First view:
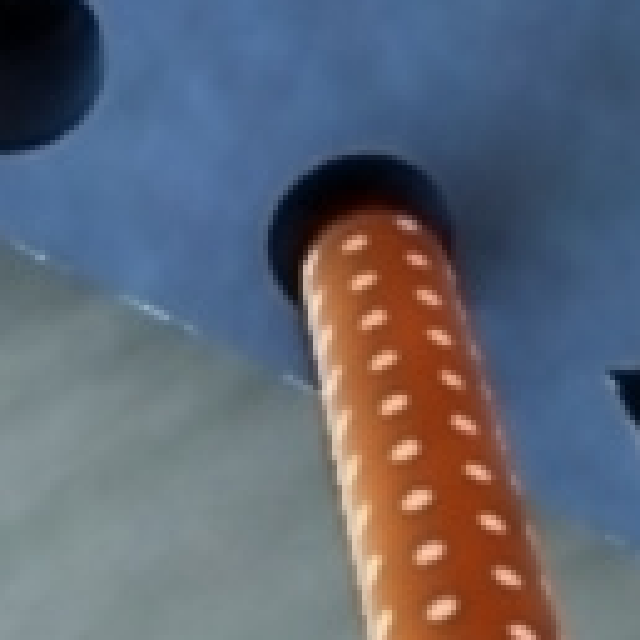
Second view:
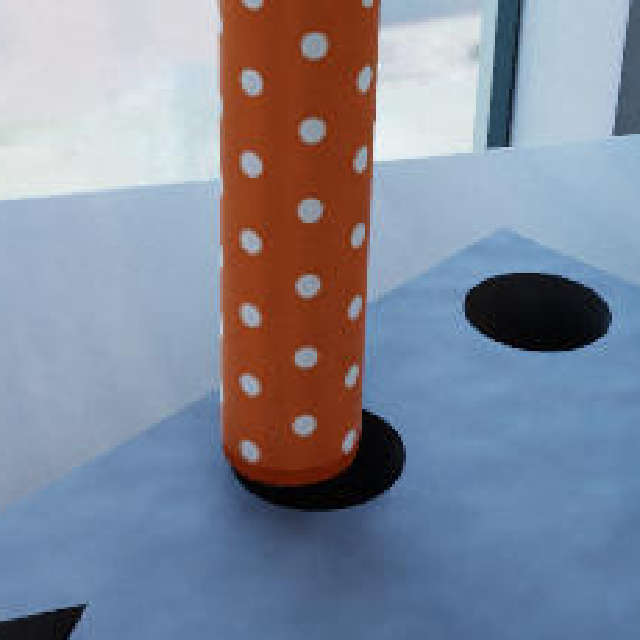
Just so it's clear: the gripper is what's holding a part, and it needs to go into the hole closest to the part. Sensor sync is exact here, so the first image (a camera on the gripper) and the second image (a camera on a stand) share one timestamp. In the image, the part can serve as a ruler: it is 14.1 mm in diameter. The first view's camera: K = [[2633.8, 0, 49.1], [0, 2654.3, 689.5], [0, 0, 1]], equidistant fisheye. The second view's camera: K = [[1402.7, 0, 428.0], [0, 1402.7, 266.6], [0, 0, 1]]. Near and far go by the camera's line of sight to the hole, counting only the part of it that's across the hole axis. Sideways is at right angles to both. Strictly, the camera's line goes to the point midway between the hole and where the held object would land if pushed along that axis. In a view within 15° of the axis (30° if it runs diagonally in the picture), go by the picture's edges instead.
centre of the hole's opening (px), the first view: (361, 241)
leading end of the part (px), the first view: (373, 270)
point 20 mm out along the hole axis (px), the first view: (397, 338)
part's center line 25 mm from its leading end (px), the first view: (405, 396)
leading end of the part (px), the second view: (290, 448)
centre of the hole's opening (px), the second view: (318, 453)
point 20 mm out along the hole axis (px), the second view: (320, 288)
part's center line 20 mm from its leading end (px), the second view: (294, 277)
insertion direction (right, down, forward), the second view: [-0.05, 0.86, 0.51]
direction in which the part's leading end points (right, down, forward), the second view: [-0.06, 0.89, 0.46]
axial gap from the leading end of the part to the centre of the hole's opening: 1.0 mm
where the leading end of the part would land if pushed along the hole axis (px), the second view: (290, 456)
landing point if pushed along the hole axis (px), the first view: (371, 265)
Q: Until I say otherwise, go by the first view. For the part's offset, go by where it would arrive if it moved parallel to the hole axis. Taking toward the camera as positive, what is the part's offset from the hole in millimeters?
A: -2.9 mm
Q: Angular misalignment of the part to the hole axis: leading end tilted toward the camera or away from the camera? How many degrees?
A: away, 1 deg
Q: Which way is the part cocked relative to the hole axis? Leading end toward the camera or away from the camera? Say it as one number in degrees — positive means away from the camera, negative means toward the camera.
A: 1
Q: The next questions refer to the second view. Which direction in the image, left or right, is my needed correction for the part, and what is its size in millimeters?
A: Right, 2.8 mm
